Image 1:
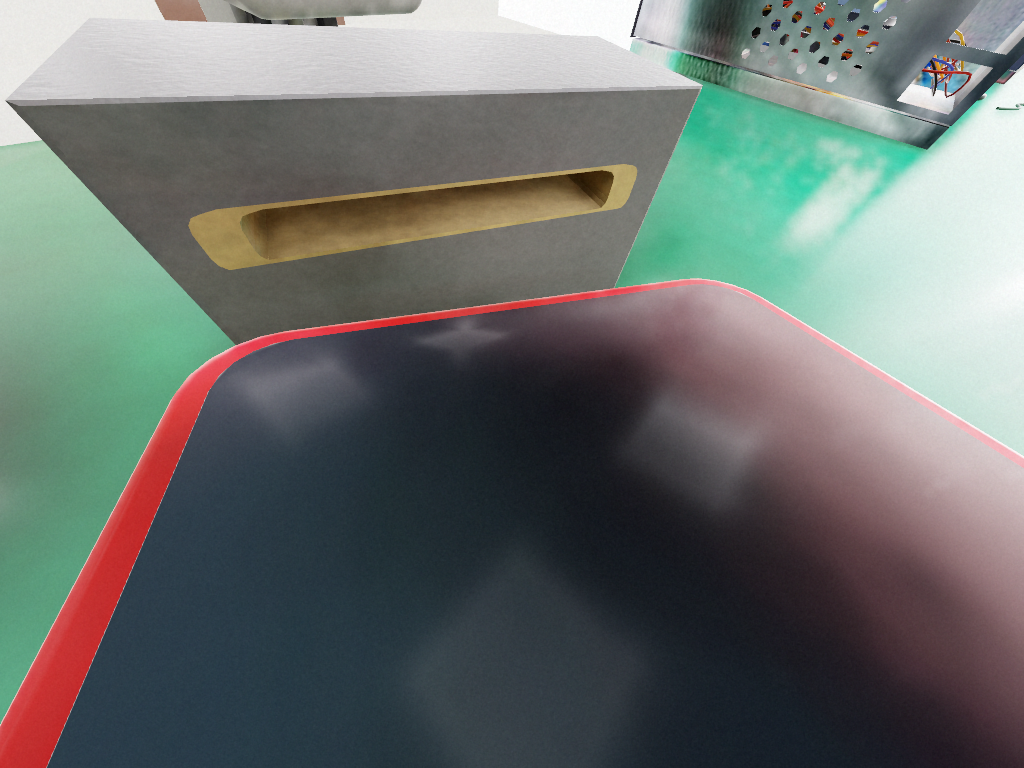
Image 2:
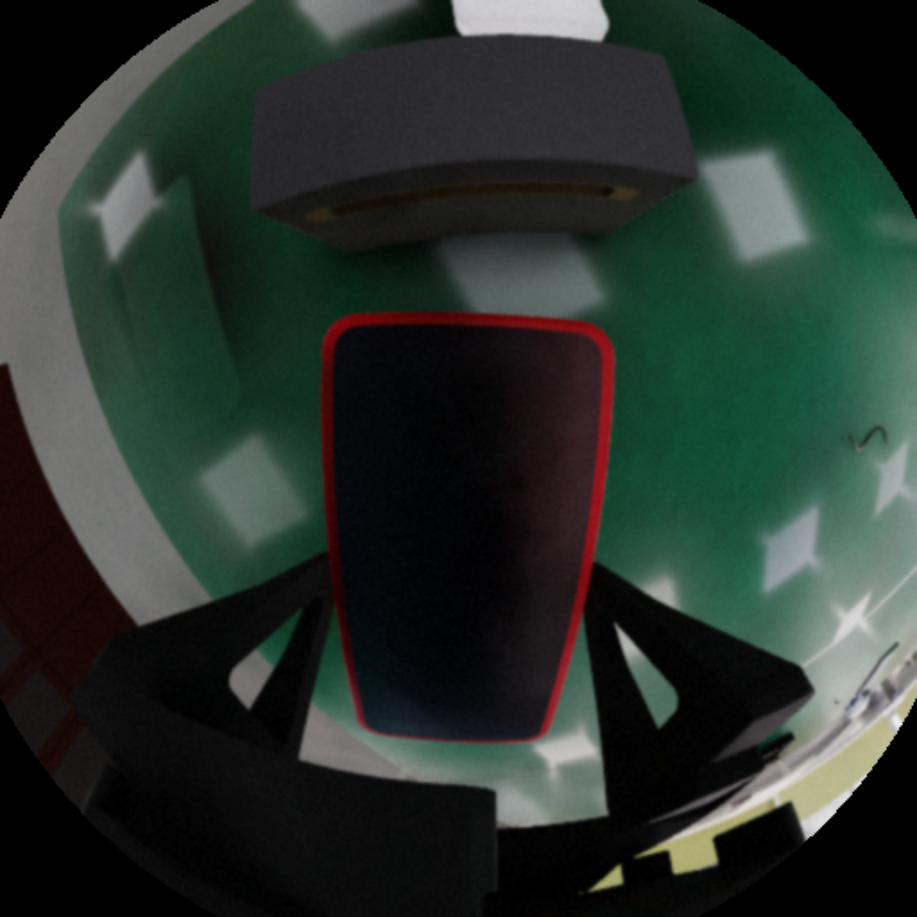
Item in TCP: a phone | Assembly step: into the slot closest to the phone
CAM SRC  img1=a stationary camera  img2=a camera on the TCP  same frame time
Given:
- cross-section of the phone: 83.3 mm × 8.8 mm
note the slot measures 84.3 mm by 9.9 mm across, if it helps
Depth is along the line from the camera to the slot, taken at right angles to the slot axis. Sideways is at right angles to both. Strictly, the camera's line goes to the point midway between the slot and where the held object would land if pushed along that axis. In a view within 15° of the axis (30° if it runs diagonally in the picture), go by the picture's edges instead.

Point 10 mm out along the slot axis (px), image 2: (473, 221)
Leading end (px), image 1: (514, 318)
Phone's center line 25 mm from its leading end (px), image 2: (466, 402)
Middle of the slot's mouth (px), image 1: (460, 209)
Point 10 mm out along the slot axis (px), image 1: (475, 233)
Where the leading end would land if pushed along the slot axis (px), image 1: (444, 203)
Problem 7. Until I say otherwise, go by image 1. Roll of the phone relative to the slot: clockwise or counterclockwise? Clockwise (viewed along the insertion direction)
Clockwise
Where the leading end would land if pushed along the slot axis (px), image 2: (458, 189)
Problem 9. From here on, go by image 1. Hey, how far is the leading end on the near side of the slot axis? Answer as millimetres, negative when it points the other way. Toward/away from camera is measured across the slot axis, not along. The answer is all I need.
3.3
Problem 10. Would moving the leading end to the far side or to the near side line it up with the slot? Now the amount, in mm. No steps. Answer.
3.3 mm to the far side
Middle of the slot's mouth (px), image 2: (470, 190)
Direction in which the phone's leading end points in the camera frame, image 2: [0.03, -0.98, -0.18]
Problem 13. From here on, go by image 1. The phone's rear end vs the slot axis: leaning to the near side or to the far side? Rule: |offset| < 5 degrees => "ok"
Near side
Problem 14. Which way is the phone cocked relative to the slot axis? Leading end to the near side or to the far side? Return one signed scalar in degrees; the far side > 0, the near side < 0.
12
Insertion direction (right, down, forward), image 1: [-0.41, -0.78, 0.48]
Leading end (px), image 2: (469, 314)
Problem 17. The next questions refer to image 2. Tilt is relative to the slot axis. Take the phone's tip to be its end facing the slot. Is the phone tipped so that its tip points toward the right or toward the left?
Its tip points toward the right.
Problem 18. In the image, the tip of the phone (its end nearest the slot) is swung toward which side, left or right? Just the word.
right
